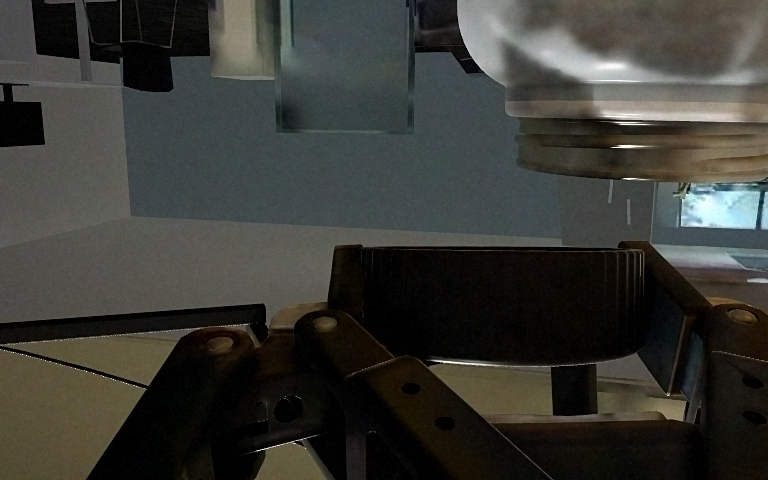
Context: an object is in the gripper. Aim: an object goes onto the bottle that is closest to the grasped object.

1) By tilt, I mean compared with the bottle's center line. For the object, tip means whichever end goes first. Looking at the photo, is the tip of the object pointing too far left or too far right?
It's pointing too far left.
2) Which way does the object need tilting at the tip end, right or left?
Right
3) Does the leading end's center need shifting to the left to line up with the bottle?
No
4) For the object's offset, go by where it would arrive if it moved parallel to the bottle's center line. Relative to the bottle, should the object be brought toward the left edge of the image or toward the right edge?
It should be brought toward the right edge.
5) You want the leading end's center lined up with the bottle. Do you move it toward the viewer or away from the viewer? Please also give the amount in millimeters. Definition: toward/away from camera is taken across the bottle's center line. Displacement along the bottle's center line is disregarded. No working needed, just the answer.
Away, 15 mm
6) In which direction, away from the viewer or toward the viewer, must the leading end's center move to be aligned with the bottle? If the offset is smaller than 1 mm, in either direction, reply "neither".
Away
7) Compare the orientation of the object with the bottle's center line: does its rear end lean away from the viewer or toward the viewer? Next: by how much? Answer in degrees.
Toward, 10°
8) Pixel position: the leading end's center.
(496, 247)
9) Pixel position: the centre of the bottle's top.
(633, 170)
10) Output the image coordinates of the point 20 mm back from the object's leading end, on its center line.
(495, 328)
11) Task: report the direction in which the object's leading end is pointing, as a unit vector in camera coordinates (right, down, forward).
[0.01, -1.00, -0.01]
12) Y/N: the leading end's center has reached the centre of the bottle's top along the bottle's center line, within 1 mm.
No
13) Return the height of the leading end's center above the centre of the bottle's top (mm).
19 mm
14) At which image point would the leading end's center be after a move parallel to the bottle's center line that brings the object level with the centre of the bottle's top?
(500, 169)
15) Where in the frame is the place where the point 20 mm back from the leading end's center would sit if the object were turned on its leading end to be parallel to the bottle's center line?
(492, 325)
